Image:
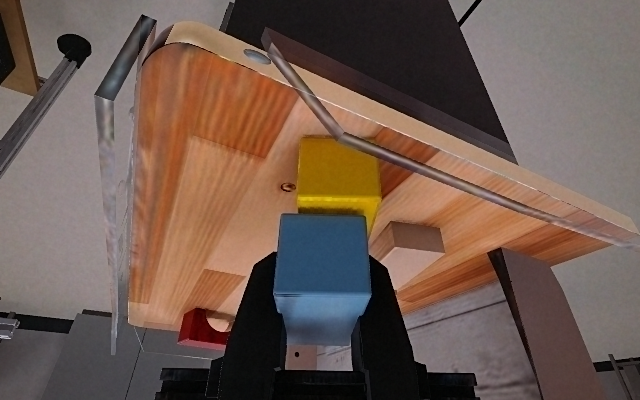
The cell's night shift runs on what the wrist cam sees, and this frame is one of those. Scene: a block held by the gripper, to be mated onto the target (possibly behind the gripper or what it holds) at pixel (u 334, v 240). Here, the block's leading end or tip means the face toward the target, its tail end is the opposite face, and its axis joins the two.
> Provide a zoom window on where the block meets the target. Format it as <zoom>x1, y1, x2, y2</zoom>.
<zoom>210, 160, 410, 360</zoom>
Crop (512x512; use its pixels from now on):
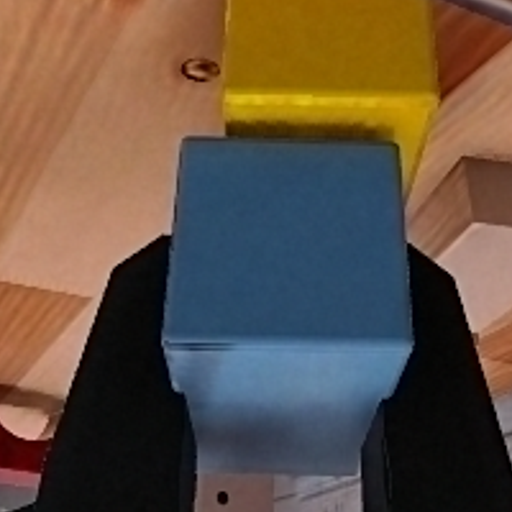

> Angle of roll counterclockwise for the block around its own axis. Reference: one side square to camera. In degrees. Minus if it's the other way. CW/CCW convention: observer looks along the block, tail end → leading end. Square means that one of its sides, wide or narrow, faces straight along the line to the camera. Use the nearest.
-2

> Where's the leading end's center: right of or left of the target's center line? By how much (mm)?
5.6 mm left

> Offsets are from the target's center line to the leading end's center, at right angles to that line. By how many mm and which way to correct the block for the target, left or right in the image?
5.6 mm right

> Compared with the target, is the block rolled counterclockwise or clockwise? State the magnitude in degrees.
1° clockwise

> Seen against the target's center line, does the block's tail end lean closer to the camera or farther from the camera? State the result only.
Closer

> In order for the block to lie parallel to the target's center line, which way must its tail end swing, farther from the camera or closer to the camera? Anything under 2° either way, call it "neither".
Farther

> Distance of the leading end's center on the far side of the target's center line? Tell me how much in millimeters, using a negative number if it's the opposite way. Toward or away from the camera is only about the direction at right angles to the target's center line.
5.1

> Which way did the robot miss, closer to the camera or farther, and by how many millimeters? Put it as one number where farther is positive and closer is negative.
+5.1 mm

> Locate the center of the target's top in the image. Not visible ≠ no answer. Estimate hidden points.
[318, 205]

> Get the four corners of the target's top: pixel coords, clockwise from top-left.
[218, 95], [444, 101], [387, 280], [232, 276]

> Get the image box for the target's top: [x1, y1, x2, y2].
[218, 95, 444, 280]

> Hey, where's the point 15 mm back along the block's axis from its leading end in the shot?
[282, 331]

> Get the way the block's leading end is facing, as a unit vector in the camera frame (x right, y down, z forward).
[0.01, -0.80, 0.60]

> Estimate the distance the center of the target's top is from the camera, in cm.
13.4 cm

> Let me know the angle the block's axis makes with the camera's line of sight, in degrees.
63

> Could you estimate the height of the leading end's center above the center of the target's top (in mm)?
3.8

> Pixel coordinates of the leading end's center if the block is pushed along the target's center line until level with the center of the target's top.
[283, 219]
